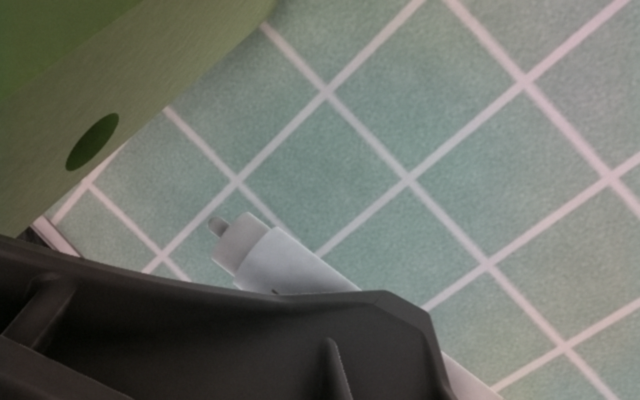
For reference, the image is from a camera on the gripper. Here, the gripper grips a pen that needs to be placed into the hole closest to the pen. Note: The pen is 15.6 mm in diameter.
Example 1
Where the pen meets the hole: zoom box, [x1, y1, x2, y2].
[0, 20, 320, 340]
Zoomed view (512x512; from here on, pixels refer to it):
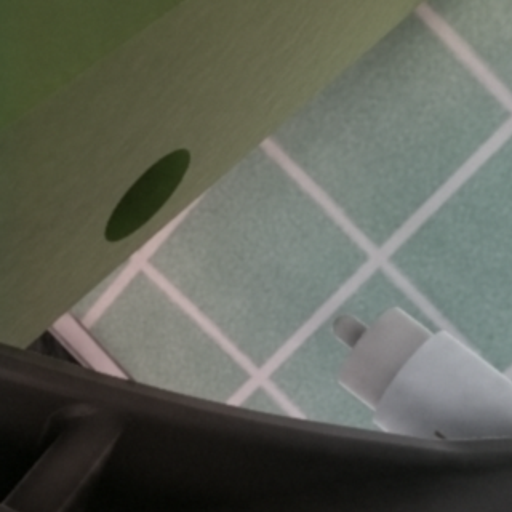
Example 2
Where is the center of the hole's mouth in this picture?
(148,195)
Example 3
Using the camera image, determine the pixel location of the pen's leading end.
(335,319)
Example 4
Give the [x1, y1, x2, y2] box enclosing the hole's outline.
[104, 148, 190, 242]
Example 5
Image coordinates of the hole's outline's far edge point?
(162,206)
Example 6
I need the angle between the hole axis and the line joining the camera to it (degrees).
73°
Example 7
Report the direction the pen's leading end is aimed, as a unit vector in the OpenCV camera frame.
[-0.79, -0.58, 0.17]
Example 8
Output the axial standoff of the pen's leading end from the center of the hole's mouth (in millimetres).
31.1 mm
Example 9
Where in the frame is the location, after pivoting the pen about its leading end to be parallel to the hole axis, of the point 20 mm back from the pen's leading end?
(447,410)
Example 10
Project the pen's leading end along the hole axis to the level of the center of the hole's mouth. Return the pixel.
(159,177)
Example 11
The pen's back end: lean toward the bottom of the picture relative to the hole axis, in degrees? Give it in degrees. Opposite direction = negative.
-1
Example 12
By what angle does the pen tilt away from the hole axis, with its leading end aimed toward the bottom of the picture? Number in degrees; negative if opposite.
1
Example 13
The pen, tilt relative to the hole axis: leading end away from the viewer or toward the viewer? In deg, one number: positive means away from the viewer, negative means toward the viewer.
11
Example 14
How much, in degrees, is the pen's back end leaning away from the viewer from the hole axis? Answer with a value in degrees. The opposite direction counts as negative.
-11
